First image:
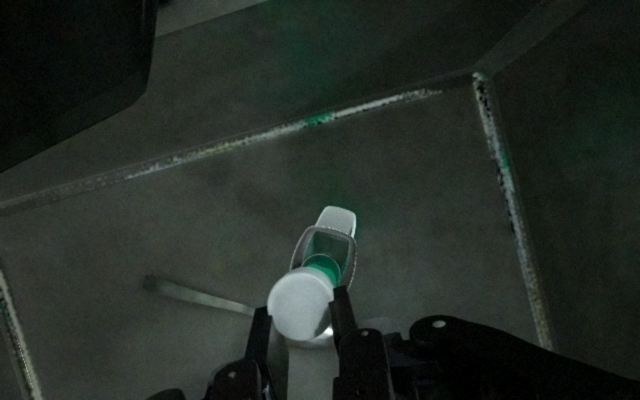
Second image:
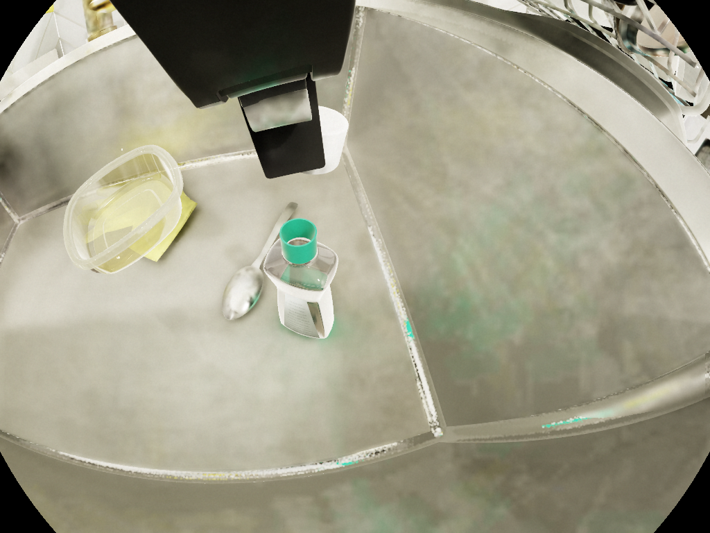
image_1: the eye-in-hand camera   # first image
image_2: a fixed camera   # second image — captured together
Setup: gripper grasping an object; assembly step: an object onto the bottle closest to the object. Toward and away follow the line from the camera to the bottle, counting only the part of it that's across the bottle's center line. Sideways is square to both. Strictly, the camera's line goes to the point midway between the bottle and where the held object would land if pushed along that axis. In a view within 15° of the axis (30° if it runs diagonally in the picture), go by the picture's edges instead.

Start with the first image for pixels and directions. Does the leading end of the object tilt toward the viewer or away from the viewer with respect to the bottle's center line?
Away

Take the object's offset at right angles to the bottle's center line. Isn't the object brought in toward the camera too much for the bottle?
Yes
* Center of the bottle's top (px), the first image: (317, 282)
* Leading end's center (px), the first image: (306, 297)
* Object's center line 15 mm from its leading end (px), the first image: (301, 305)
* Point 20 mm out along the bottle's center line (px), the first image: (312, 294)
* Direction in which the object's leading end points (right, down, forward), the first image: [0.08, 0.04, 1.00]
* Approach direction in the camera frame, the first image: [0.09, -0.09, 0.99]
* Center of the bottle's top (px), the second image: (298, 231)
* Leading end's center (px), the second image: (310, 156)
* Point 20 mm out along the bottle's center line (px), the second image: (296, 204)
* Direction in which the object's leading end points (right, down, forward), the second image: [-0.24, 0.53, 0.82]
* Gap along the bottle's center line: 48.3 mm
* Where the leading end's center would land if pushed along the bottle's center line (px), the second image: (311, 233)
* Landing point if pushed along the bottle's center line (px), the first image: (318, 267)
